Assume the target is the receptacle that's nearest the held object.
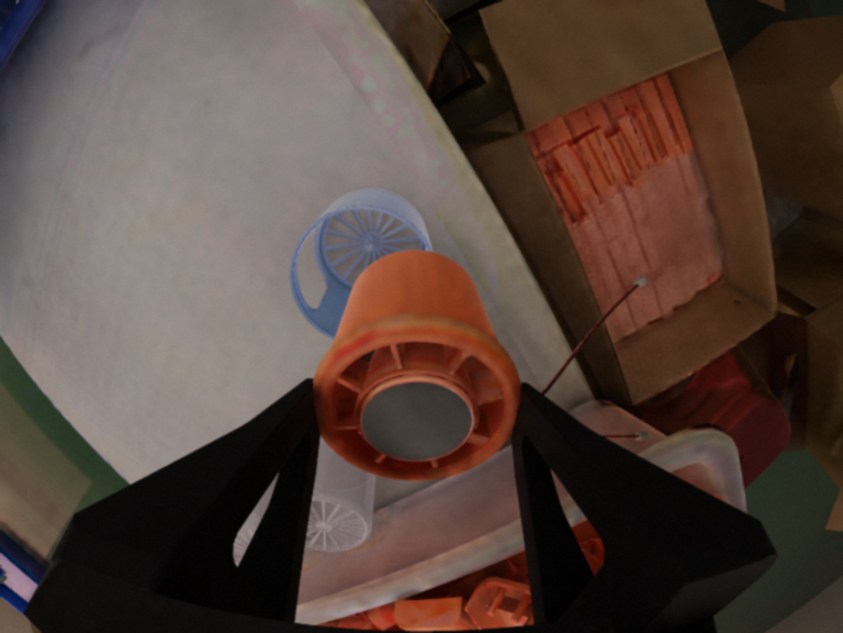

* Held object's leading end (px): (414, 311)
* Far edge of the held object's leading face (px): (408, 364)
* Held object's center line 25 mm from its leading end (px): (415, 349)
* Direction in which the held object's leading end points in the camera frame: [-0.02, -0.51, 0.86]
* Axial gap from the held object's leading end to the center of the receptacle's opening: 4.4 mm
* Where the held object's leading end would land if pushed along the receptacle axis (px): (414, 306)

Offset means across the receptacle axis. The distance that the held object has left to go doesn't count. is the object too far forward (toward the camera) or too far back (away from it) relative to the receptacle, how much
too far back, 9.1 mm

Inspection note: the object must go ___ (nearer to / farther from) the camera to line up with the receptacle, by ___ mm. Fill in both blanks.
Nearer to, 9.1 mm

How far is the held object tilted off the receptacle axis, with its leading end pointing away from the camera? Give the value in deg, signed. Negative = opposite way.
-5.6

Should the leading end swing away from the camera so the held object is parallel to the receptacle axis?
Yes
